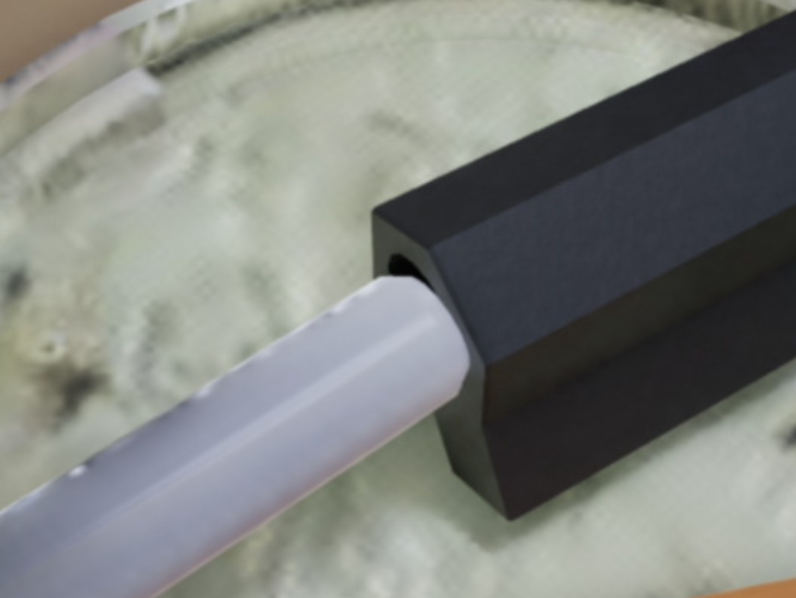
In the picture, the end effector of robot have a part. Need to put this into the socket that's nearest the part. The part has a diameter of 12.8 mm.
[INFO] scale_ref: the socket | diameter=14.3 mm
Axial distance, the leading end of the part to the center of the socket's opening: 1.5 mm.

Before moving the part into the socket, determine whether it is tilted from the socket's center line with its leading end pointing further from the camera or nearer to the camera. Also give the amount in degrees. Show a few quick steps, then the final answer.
Leading end at (435, 324)
30 mm back along its center line: (149, 508)
If it were straight, that would be at (131, 479)
The difference has a component of 0.8 px nearer to the camera
At about 1.48 px/mm, that's 0.8 / 1.48 = 0.5 mm
Its back end leans asin(0.5 / 30) = 1° that way, so its leading end points further from the camera
=> 1 degree further
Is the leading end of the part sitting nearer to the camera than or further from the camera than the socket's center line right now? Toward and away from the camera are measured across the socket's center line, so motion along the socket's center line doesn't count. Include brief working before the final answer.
Leading end at (435, 324), socket at (426, 321)
Gap along the axis ≈ 1.5 mm
Pushed straight in, it lands at (449, 317)
Its miss has a component of 22.4 px nearer to the camera
Scale that way ≈ 3.12 px/mm
Offset = 22.4 / 3.12 = 7.2 mm
=> nearer
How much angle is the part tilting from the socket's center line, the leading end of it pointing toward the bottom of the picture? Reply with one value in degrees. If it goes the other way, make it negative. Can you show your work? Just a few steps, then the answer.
Leading end at (435, 324)
30 mm back along its center line: (149, 508)
If it were straight, that would be at (131, 479)
The difference has a component of 33.9 px toward the bottom of the picture
At about 11.74 px/mm, that's 33.9 / 11.74 = 2.9 mm
Its back end leans asin(2.9 / 30) = 6° that way, so its leading end points toward the top of the picture
=> -6
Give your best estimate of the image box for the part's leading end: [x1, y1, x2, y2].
[396, 267, 476, 380]
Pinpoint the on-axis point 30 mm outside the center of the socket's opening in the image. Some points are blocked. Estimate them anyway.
(134, 468)
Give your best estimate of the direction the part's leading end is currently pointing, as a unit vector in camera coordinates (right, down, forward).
[0.75, -0.49, 0.45]
